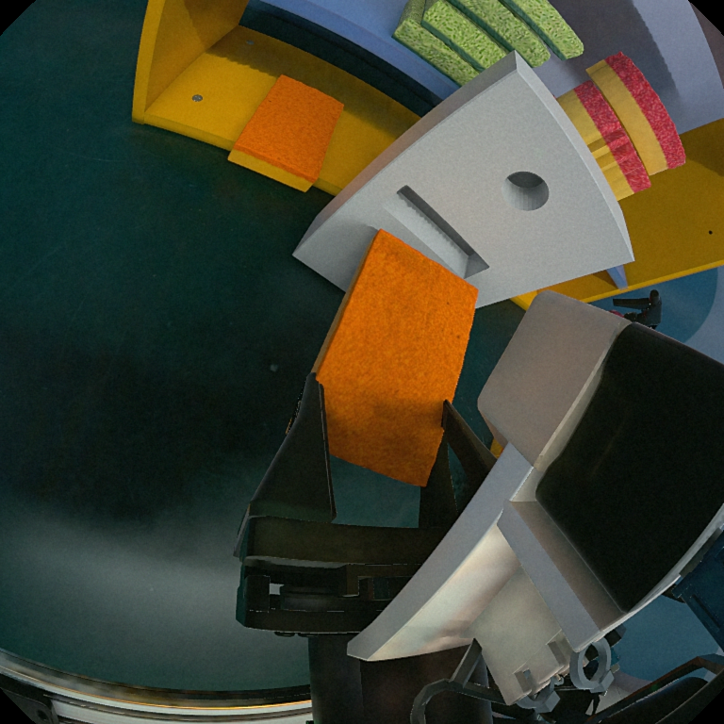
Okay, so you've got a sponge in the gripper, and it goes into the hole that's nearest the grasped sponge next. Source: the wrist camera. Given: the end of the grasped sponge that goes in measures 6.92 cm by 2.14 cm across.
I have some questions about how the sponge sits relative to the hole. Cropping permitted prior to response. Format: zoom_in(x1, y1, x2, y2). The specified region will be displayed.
zoom_in(210, 150, 600, 540)
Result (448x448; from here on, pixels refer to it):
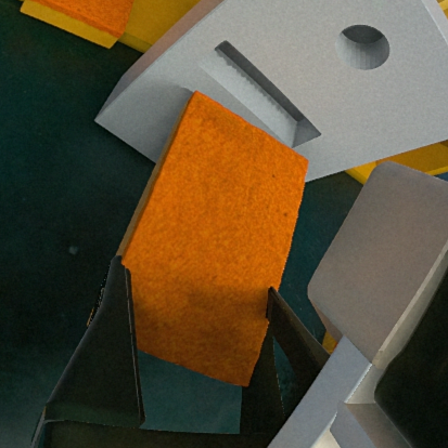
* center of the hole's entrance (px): (262, 99)
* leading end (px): (246, 133)
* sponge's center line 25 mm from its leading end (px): (233, 173)
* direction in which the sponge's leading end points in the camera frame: [0.34, -0.89, 0.32]
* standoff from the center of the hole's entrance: 10.1 mm
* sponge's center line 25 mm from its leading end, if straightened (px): (234, 172)
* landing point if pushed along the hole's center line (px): (251, 119)
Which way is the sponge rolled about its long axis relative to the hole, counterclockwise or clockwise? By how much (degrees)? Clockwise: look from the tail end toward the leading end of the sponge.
11.4 deg counterclockwise
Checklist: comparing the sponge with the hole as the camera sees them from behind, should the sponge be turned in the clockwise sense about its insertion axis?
Yes
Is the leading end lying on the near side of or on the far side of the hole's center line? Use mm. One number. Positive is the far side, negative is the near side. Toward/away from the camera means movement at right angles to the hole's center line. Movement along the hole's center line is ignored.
+16.6
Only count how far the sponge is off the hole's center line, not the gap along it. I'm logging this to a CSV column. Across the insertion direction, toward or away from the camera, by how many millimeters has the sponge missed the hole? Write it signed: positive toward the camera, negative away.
-16.6
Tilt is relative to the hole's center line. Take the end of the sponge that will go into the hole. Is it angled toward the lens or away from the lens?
Toward the lens
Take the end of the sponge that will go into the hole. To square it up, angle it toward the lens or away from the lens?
Away from the lens
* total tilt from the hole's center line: 3.3 deg
